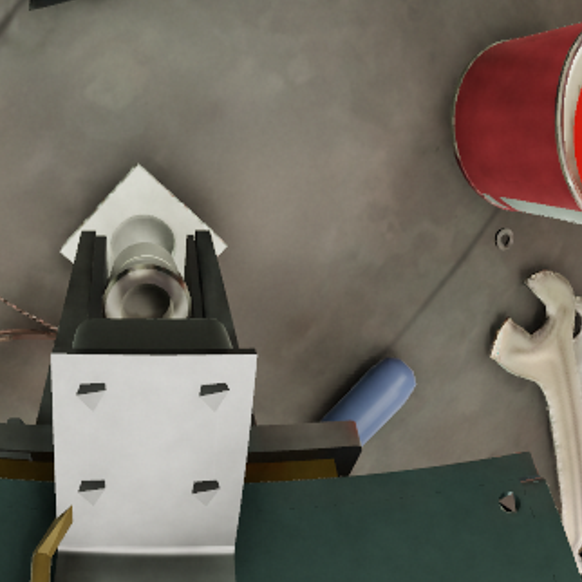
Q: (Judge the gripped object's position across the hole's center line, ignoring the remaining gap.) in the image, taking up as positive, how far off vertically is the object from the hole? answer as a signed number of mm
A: -3.4 mm
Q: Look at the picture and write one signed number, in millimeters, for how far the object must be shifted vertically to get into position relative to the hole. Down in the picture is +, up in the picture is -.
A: -3.4 mm
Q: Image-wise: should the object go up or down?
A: Up
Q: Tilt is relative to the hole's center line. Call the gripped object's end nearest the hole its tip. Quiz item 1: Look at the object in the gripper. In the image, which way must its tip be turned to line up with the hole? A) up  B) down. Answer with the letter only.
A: A
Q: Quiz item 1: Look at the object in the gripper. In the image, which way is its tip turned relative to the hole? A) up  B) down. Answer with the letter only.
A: B
